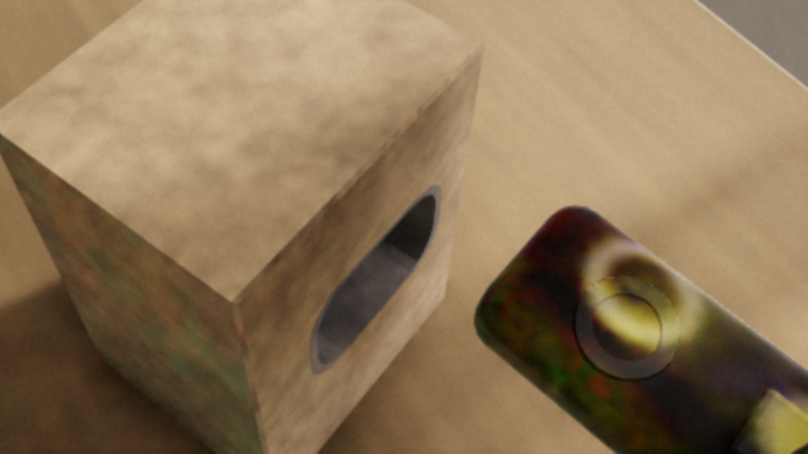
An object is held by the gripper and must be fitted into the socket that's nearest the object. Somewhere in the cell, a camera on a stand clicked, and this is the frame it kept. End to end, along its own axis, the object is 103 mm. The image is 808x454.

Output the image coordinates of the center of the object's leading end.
[515, 257]

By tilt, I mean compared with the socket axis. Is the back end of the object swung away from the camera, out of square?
Yes

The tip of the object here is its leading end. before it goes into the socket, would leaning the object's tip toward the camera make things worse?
yes

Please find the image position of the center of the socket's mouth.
[378, 278]

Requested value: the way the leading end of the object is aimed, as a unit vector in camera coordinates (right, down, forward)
[-0.74, -0.61, 0.28]

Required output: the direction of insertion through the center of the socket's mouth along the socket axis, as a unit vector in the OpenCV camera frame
[-0.78, -0.49, 0.40]

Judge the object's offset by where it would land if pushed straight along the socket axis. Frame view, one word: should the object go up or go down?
down

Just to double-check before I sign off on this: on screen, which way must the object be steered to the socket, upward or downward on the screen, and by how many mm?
Downward, 13.9 mm

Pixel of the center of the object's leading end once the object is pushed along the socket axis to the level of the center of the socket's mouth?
[423, 202]

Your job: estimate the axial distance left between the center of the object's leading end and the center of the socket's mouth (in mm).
16.5

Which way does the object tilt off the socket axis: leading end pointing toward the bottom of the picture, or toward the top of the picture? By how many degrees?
7° up

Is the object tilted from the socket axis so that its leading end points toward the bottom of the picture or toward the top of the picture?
Up
